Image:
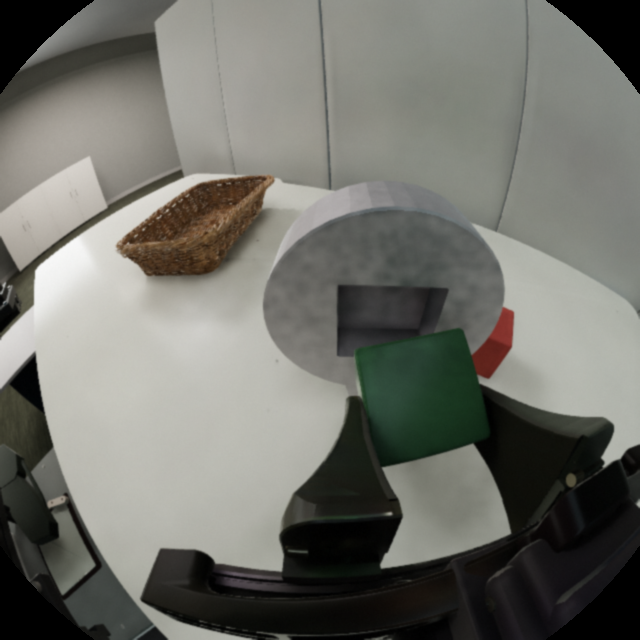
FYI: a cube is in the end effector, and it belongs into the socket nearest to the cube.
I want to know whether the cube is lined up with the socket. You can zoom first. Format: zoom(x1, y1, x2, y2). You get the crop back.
zoom(200, 250, 480, 530)
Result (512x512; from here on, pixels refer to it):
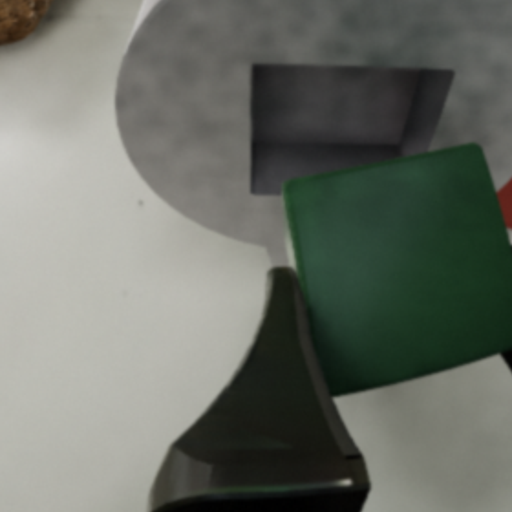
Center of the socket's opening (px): [343, 140]
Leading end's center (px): [369, 190]
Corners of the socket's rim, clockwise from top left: [249, 63], [456, 69], [410, 196], [250, 194]
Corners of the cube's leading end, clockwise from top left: [280, 178], [481, 138], [428, 197], [282, 227]
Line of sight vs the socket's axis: 48 deg
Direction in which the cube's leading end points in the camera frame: [-0.14, -0.90, 0.42]
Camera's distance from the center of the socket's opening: 13.9 cm
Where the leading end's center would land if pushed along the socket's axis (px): [364, 156]
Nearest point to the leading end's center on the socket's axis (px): [348, 175]
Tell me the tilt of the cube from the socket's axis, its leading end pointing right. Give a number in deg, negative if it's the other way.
-6
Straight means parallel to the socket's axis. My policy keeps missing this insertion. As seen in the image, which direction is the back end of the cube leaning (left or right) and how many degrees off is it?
Right, 6 degrees
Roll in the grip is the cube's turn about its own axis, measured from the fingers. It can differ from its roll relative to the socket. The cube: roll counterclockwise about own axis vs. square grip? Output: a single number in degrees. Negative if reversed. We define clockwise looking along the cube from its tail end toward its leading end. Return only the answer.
7
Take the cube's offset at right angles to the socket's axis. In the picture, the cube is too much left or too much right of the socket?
Too much right
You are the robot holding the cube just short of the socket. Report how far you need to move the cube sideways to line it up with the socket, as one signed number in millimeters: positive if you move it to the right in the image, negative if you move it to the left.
-5.3 mm
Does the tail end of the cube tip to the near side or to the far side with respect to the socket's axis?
Far side
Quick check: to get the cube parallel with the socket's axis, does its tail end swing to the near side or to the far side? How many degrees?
Near side, 21 deg
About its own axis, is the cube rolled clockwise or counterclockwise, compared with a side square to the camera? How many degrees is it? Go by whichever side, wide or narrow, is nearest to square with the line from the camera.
Clockwise, 13 deg
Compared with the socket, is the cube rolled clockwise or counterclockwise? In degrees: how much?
Counterclockwise, 5 deg
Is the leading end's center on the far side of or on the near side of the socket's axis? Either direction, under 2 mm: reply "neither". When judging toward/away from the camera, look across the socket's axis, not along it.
Far side
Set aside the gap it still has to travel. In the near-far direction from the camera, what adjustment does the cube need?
Move it nearer the camera.
